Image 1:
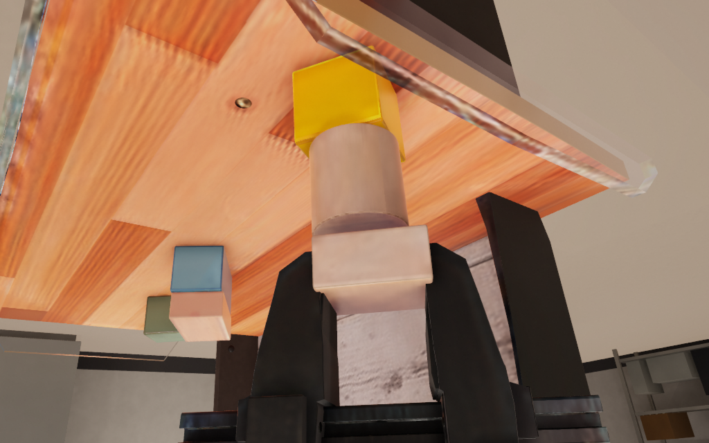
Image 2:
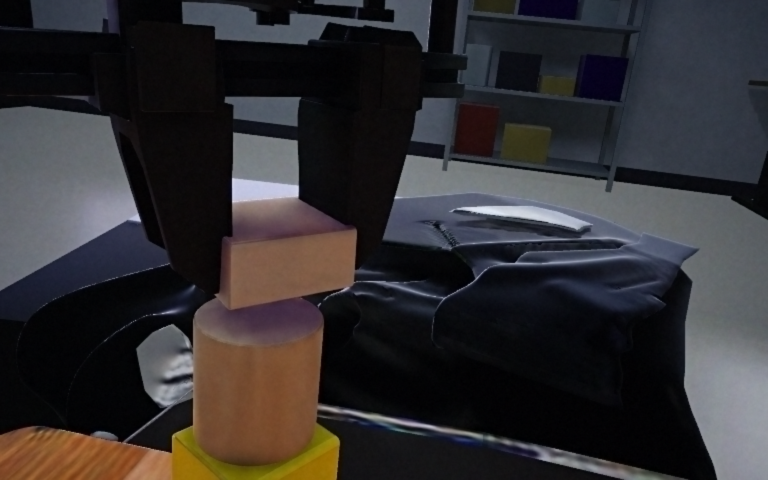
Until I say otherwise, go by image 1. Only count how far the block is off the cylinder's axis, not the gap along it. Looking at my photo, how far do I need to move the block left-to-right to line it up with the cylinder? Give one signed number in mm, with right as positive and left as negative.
-3 mm

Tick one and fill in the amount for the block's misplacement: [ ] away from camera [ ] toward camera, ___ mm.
Toward camera, 5 mm
